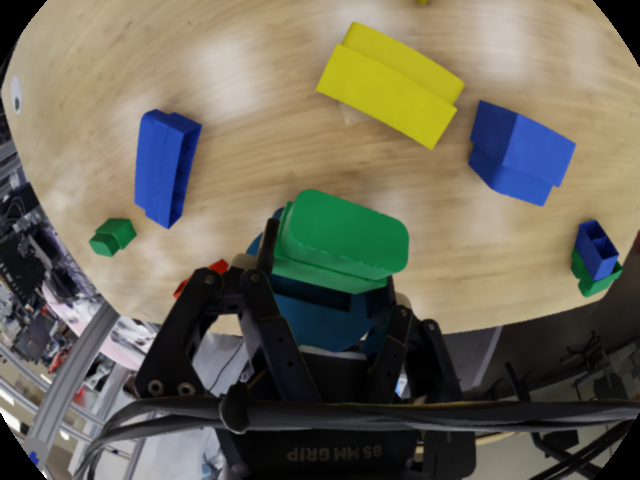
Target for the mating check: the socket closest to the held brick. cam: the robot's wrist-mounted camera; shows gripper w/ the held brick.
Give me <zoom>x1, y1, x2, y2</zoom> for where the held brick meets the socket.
<zoom>240, 180, 430, 370</zoom>
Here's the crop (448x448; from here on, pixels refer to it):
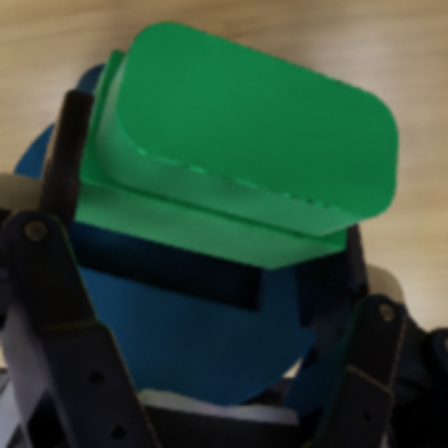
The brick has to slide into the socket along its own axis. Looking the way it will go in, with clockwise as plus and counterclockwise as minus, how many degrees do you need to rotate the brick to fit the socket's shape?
+4°
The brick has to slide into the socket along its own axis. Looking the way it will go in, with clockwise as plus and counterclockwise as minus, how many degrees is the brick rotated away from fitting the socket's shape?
-4°
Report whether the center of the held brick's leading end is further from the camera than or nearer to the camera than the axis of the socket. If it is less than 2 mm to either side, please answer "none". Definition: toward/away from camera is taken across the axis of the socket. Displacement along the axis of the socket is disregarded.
further
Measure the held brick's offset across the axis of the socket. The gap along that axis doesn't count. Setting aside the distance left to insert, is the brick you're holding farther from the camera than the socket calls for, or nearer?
Farther
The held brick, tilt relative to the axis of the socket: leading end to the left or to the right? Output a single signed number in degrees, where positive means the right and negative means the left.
-13
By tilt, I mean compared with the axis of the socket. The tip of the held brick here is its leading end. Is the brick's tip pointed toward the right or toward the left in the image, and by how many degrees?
Toward the left, 13°
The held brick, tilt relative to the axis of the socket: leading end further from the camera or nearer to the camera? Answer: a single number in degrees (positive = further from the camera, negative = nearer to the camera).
3
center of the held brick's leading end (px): (180, 191)
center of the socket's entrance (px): (171, 237)
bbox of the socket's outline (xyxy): [55, 163, 279, 312]
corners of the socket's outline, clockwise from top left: (86, 163), (279, 213), (260, 312), (55, 260)
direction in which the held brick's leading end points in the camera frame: [-0.32, 0.31, 0.90]
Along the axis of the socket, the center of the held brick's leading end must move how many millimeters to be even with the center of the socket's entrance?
Unclear from this far: roughly 14 to 33 mm. A closer look would help.
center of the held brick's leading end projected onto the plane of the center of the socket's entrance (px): (172, 220)
